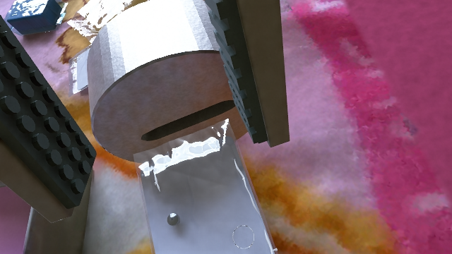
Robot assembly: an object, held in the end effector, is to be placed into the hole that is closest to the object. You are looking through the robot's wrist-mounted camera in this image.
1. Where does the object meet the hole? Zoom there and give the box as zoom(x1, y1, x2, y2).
zoom(40, 24, 270, 254)
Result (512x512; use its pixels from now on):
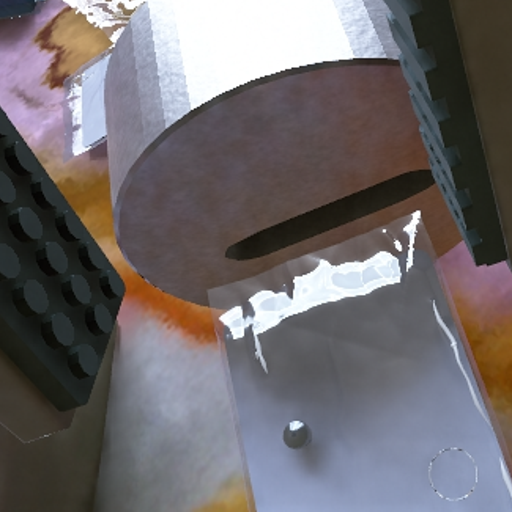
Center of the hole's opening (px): [332, 216]
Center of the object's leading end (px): [312, 250]
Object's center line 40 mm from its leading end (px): [379, 499]
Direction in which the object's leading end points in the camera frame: [-0.30, -0.86, 0.42]
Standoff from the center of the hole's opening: 5.4 mm
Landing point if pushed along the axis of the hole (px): [305, 224]
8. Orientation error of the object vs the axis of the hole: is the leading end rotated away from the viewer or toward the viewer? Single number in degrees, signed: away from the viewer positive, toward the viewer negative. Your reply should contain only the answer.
-6
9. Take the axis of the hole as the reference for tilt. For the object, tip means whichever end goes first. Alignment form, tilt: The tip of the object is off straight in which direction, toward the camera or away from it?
The tip is off straight by 6° toward the camera.
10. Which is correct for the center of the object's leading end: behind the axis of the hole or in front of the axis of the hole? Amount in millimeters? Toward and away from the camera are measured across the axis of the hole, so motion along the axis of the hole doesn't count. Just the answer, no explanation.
Behind, 0.3 mm
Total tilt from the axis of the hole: 6°
